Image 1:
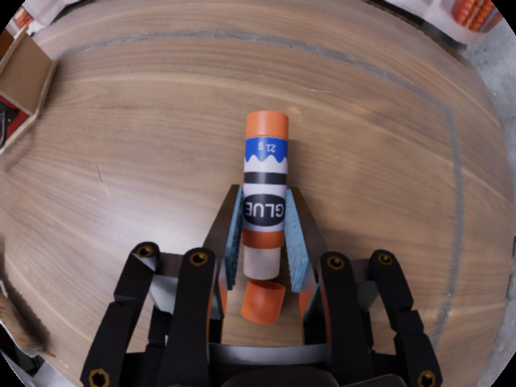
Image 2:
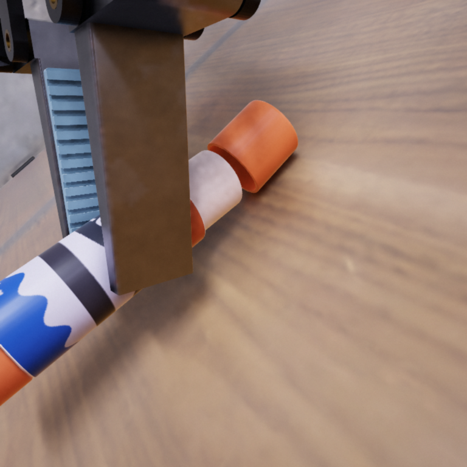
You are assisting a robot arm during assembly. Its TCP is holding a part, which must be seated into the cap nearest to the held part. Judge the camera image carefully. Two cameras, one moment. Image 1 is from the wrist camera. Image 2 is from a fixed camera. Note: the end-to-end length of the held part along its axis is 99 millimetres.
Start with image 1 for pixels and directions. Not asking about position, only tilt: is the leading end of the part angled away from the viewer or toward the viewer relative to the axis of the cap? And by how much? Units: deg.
16 deg away

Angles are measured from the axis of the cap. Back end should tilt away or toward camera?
away

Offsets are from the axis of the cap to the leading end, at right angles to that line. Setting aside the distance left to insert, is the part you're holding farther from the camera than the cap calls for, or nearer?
Nearer

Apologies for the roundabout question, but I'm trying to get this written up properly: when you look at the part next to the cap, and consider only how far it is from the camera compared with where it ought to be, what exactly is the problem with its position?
It's too close to the camera

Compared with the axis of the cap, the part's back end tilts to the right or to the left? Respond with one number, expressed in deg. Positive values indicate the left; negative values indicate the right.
9

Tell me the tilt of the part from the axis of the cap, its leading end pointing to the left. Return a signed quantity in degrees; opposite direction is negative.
-9

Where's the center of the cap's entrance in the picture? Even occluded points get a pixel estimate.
[267, 284]

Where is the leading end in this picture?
[261, 272]

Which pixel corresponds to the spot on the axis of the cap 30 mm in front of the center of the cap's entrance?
[276, 241]

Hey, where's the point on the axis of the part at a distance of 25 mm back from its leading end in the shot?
[263, 235]

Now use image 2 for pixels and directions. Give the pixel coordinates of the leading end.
[218, 178]

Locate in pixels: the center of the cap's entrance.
[232, 168]

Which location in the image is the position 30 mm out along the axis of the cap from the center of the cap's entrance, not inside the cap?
[178, 225]

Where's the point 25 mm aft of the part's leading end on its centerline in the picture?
[166, 217]

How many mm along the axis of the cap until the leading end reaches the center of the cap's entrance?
8.3 mm

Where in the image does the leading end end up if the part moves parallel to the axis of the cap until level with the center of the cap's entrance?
[234, 162]

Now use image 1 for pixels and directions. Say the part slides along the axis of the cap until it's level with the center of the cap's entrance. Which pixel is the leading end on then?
[258, 284]
